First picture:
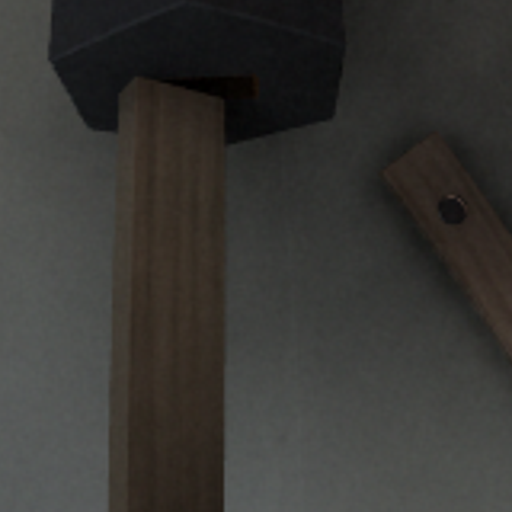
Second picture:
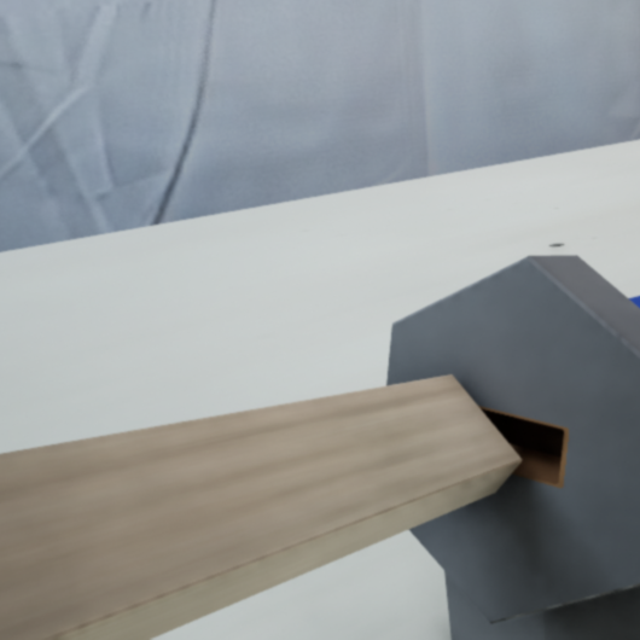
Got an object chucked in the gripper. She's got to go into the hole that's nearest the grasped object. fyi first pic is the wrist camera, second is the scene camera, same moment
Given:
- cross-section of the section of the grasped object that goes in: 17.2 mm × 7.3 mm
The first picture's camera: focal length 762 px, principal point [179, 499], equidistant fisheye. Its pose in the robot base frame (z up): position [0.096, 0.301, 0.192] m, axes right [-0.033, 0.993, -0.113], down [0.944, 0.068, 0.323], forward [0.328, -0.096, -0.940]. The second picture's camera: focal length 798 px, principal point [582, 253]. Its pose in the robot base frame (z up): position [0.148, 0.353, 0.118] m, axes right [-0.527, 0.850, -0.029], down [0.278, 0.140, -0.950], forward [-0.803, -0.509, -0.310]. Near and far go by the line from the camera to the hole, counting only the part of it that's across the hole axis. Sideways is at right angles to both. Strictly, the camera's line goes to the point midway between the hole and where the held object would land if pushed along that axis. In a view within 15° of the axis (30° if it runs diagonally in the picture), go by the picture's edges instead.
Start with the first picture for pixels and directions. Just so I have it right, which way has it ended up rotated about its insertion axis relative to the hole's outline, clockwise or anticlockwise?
Clockwise
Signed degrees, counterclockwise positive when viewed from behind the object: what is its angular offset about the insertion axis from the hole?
-34.8
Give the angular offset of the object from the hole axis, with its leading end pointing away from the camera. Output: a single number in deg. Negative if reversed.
1.4
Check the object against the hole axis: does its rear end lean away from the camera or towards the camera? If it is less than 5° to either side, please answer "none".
none
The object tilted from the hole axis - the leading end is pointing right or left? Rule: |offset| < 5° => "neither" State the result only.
neither
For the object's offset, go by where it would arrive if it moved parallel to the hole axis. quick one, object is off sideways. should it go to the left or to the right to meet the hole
to the right
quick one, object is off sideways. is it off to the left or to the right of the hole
to the left
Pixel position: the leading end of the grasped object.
[172, 94]
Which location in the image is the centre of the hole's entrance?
[202, 88]
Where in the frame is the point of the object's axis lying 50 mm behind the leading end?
[169, 373]
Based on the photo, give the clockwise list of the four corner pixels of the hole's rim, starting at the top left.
[148, 81], [253, 76], [254, 97], [155, 101]
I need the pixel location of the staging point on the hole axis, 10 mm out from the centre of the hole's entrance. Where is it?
[203, 138]
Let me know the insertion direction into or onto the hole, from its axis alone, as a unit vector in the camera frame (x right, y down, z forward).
[0.00, -1.00, -0.04]
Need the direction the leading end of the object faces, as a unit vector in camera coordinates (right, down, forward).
[0.01, -1.00, -0.01]
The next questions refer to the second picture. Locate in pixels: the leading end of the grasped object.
[473, 432]
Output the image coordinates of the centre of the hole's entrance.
[507, 443]
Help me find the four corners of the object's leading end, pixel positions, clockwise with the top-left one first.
[452, 373], [524, 459], [495, 493], [426, 406]
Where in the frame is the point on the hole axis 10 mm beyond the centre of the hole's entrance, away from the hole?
[468, 458]
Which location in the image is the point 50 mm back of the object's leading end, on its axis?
[157, 526]
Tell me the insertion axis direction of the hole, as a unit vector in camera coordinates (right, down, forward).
[0.45, 0.00, 0.89]
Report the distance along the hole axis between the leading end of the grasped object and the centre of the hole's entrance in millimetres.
1 mm
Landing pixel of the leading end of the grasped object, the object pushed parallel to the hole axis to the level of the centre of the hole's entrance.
[478, 430]
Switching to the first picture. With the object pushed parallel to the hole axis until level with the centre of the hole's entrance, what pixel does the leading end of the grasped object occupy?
[172, 88]
